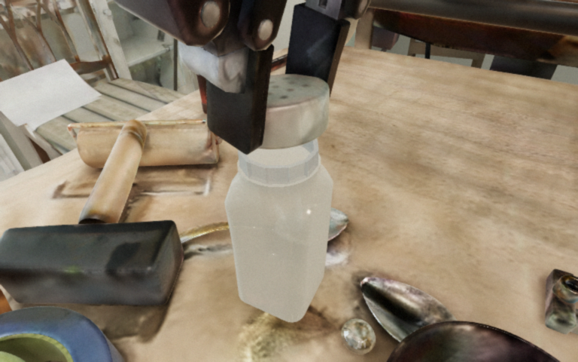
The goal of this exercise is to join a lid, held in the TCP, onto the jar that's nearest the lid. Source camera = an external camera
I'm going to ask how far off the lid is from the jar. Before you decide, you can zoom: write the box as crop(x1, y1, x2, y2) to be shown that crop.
crop(210, 40, 390, 220)
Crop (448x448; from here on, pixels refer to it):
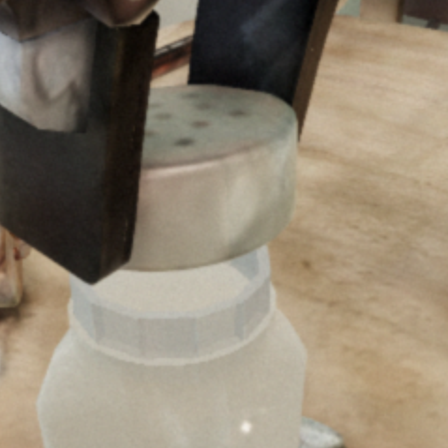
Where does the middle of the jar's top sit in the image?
(170, 259)
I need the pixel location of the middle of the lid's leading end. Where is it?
(174, 214)
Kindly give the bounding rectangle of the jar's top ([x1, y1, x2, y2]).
[69, 211, 269, 318]
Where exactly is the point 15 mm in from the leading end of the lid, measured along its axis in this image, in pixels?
(165, 125)
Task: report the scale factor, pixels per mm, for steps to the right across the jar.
5.7
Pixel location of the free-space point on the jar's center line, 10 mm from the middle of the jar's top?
(167, 208)
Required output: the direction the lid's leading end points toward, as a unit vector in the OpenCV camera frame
[0.07, 0.82, 0.56]
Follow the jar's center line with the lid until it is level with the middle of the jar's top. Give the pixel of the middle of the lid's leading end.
(176, 267)
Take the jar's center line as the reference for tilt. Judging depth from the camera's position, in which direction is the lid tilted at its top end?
Away from the camera's position
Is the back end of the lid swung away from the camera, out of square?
Yes
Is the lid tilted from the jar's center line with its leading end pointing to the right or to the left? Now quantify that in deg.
right, 3°
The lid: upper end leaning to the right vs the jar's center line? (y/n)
no
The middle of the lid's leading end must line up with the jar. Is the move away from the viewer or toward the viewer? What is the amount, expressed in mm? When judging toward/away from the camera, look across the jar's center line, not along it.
away, 3 mm
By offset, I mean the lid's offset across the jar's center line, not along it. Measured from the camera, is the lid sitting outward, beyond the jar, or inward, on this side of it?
Inward
